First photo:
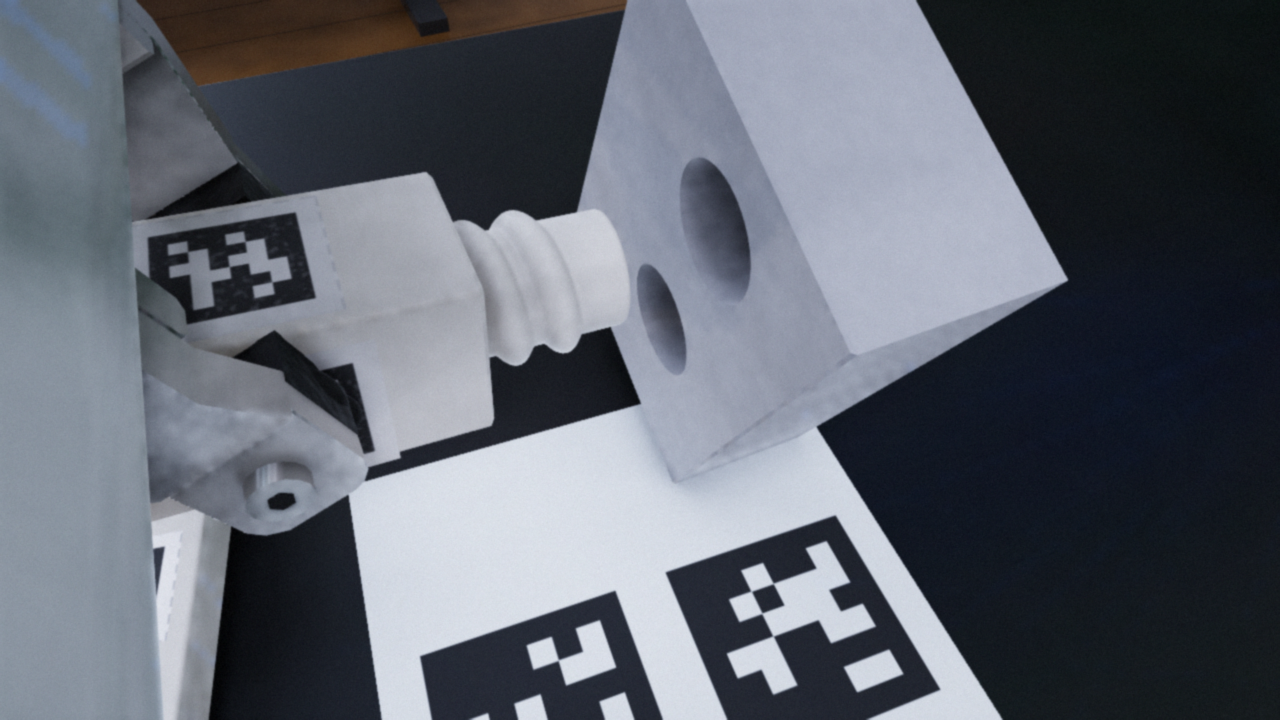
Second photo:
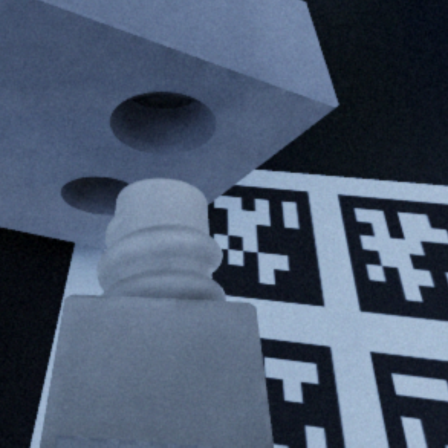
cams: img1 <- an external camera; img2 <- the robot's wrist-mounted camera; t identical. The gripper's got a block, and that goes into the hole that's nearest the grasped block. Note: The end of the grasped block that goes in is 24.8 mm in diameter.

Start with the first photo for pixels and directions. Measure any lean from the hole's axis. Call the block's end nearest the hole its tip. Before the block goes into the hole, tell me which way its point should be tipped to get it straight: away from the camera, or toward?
Toward
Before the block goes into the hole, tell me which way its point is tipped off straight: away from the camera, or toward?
Away
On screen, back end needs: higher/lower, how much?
Lower, 3°
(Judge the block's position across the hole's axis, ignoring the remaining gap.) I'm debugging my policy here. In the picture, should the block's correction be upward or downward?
Upward
